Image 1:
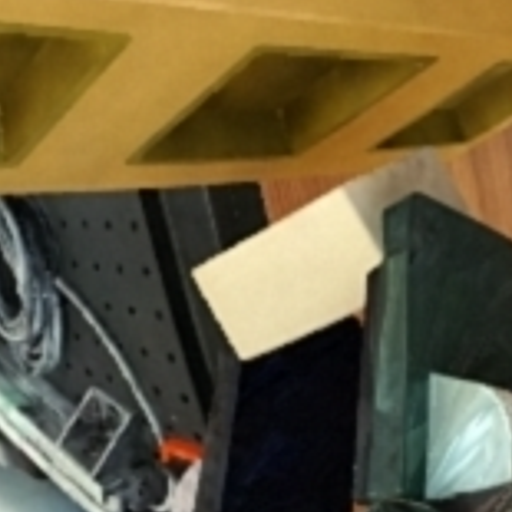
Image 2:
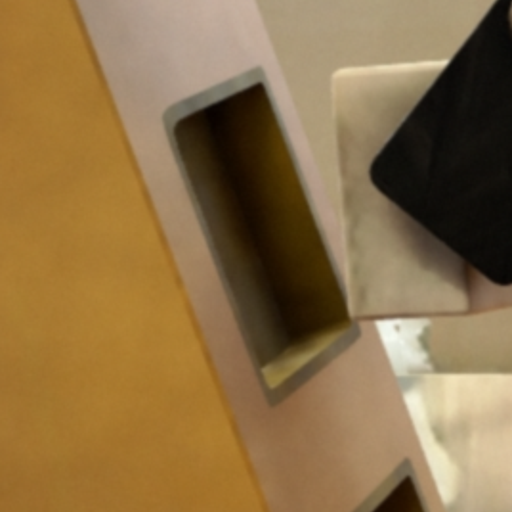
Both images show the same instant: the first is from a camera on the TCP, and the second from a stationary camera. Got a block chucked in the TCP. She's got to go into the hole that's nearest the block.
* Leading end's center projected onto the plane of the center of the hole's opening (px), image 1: (280, 114)
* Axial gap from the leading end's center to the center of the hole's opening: 15.0 mm
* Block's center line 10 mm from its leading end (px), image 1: (347, 267)
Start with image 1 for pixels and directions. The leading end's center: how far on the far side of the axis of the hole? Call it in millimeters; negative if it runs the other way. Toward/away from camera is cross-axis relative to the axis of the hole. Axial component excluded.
0.3
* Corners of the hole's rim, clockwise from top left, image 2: (168, 123), (262, 81), (354, 325), (269, 391)
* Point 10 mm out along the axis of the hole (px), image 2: (339, 204)
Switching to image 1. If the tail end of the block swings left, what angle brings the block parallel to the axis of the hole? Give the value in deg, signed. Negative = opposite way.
9
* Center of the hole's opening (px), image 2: (265, 229)
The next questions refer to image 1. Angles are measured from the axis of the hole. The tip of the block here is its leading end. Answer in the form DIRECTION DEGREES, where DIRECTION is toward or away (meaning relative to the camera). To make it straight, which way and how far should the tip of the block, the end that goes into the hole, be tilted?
away 10
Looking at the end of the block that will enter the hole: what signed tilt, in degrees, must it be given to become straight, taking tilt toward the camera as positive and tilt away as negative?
-10°
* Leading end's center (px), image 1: (313, 207)
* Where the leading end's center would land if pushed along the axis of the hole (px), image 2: (265, 231)
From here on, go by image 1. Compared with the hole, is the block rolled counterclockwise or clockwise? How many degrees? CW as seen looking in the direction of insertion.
10° clockwise
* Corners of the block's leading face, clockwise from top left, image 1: (182, 273), (340, 184), (433, 141), (293, 223)
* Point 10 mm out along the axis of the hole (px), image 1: (301, 175)
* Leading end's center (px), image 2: (376, 193)
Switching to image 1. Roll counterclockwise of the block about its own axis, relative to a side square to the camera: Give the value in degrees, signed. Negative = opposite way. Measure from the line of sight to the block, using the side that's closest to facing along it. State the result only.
34
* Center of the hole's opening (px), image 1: (280, 113)
